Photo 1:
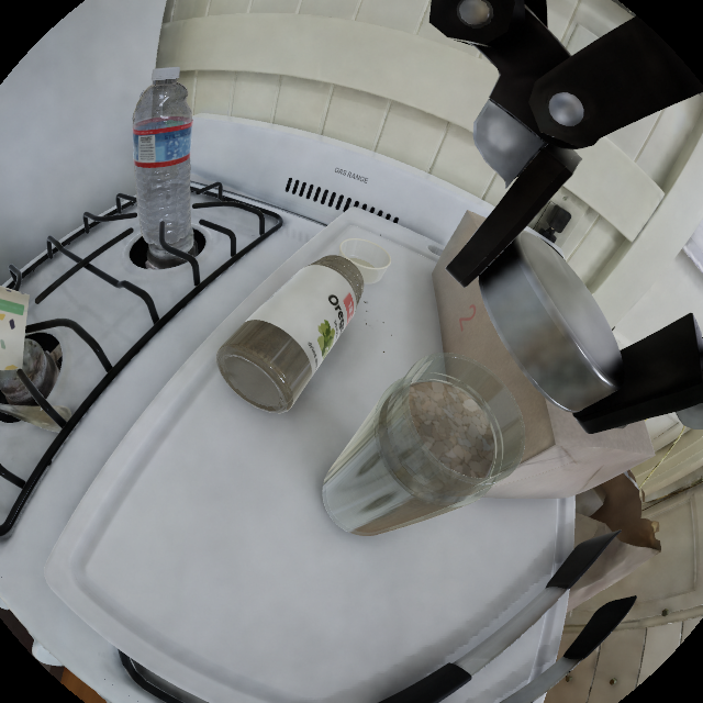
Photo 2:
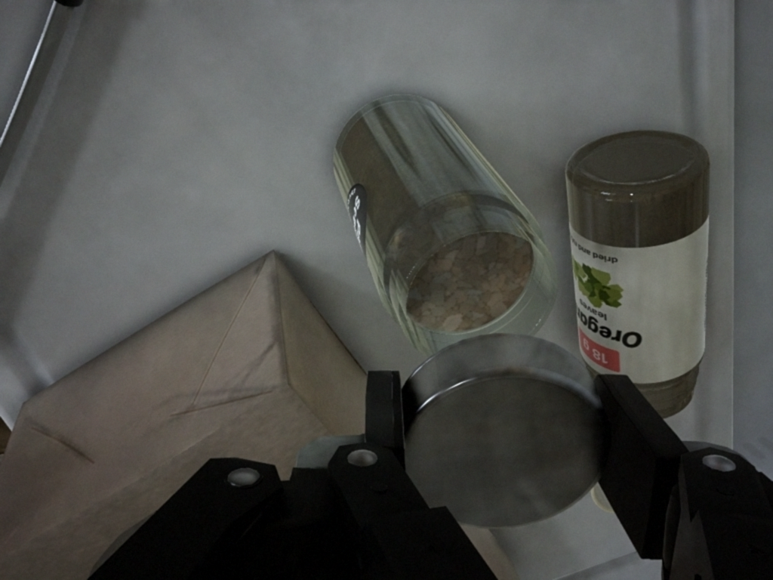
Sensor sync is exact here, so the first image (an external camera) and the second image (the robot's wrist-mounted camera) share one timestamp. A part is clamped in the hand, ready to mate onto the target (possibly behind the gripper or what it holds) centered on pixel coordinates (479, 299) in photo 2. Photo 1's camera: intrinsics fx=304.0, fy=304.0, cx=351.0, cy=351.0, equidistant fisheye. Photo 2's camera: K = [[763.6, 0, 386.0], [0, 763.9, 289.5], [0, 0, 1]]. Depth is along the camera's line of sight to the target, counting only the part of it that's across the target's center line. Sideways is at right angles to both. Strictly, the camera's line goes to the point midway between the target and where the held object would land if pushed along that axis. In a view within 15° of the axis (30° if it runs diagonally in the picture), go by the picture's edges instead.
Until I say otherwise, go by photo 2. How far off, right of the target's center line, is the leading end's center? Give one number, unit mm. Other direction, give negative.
-9.2
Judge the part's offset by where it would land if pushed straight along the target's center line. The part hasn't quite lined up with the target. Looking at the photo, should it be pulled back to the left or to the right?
It should be pulled back to the right.
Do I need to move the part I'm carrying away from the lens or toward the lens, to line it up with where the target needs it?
I need to move it toward the lens.
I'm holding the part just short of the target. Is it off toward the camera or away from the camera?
It's off away from the camera.
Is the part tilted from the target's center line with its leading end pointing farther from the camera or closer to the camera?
farther
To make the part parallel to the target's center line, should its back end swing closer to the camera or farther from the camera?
farther
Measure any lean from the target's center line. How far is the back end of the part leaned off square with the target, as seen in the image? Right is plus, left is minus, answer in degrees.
-9°
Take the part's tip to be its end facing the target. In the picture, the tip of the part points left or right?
right
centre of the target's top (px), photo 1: (471, 411)
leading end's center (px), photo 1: (540, 329)
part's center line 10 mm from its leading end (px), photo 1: (570, 307)
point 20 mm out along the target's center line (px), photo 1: (520, 365)
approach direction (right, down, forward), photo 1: [-0.27, 0.62, 0.74]
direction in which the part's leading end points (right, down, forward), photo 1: [-0.40, 0.49, 0.77]
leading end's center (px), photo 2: (495, 415)
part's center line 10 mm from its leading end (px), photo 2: (502, 447)
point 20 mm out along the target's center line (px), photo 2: (508, 349)
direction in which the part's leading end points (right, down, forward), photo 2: [-0.02, -0.52, 0.85]
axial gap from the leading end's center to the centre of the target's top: 22.1 mm
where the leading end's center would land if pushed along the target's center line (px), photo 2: (466, 356)
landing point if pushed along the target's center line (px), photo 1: (492, 379)
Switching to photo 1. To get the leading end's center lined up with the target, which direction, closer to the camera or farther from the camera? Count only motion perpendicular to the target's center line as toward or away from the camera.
closer
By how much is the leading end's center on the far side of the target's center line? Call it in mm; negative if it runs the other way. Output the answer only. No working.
+16.1
